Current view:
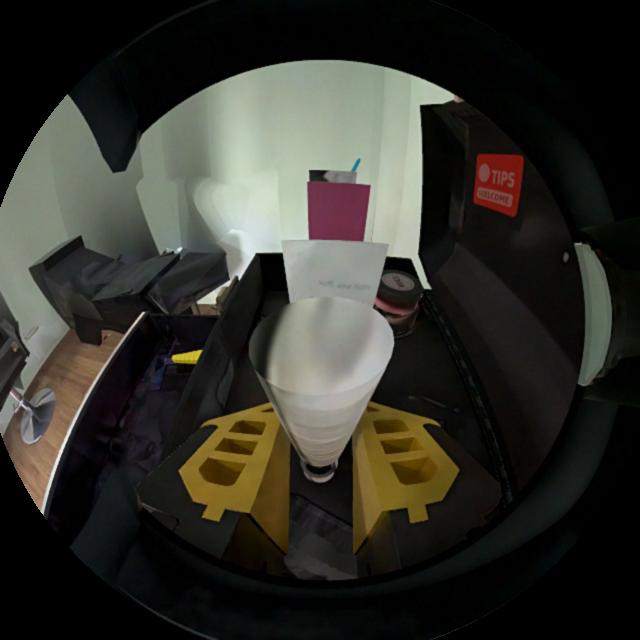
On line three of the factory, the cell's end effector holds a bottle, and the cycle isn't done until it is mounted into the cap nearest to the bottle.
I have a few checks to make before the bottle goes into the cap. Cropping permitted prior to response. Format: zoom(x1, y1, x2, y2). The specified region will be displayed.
zoom(250, 390, 350, 490)
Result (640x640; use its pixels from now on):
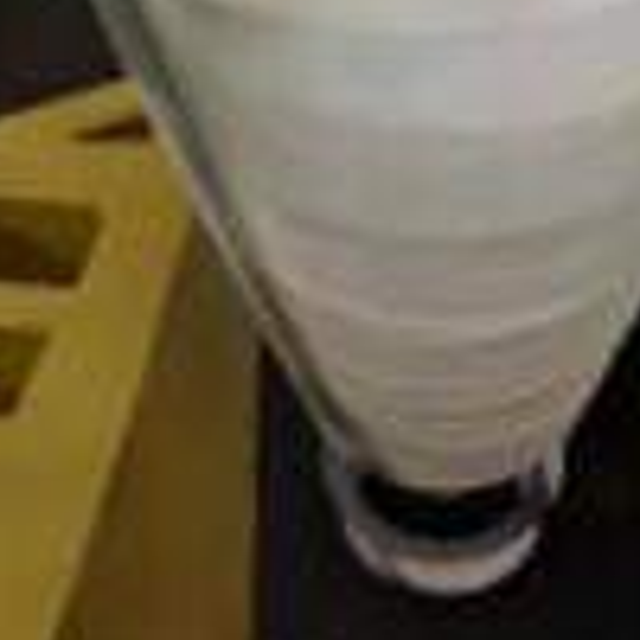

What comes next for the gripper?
Swing the bottle's upper end 4° away from the camera, pivoting on its leading end. Move the bottle 2 mm toward the camera. Then slide it straight in.

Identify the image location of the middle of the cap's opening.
(442, 453)

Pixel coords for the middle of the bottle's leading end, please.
(442, 412)

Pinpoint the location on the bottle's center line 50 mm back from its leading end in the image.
(448, 239)

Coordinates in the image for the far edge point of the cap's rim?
(447, 367)

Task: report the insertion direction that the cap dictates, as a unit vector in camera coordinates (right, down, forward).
[-0.02, 0.77, 0.64]

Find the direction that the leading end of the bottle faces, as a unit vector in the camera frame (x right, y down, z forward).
[-0.01, 0.72, 0.69]

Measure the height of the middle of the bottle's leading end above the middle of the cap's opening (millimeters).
8 mm

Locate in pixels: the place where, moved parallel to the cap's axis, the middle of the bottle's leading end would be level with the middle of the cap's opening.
(441, 436)
